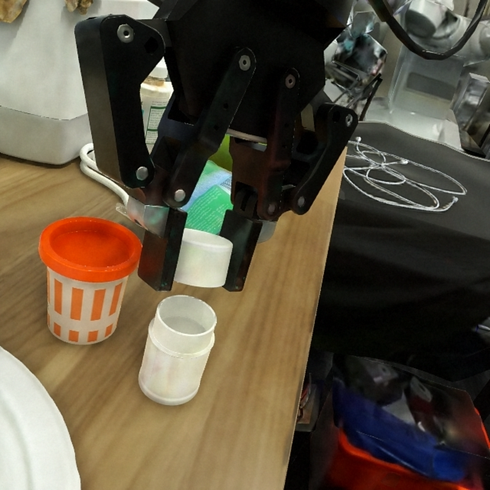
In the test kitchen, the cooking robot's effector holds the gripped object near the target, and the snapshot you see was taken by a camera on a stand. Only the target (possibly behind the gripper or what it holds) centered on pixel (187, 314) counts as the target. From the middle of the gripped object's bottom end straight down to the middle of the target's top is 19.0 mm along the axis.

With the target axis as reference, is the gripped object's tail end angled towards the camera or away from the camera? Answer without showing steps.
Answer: away

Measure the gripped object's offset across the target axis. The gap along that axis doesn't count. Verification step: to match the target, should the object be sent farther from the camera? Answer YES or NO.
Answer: NO

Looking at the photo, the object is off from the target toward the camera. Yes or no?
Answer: No
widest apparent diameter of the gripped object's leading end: 69 px
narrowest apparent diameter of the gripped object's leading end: 17 px
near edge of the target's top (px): (182, 334)
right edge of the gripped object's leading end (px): (224, 283)
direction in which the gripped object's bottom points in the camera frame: [-0.22, 0.96, 0.17]
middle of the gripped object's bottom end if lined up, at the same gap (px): (195, 283)
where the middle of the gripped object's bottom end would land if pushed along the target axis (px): (183, 306)
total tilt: 20 degrees
